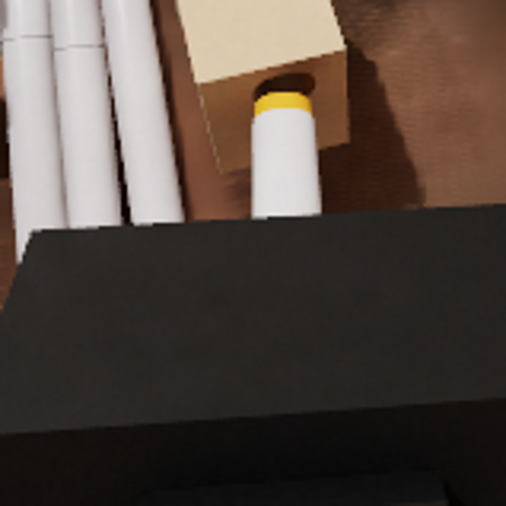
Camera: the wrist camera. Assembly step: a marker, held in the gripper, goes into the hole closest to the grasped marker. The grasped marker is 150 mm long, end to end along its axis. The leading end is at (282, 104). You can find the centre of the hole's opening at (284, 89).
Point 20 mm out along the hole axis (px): (302, 154)
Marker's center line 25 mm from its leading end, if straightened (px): (306, 189)
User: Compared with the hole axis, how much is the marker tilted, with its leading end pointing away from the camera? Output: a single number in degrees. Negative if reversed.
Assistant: 2
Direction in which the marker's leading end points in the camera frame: [-0.09, -0.79, 0.60]
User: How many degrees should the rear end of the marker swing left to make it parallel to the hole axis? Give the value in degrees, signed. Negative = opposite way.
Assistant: -11
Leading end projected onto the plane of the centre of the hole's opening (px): (277, 83)
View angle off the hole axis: 58°
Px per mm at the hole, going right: 3.8
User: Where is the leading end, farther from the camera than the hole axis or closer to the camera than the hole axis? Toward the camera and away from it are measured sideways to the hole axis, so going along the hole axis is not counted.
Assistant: Closer
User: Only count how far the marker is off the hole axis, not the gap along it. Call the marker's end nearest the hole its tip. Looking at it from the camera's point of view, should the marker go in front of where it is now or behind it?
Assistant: behind
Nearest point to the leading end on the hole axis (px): (290, 110)
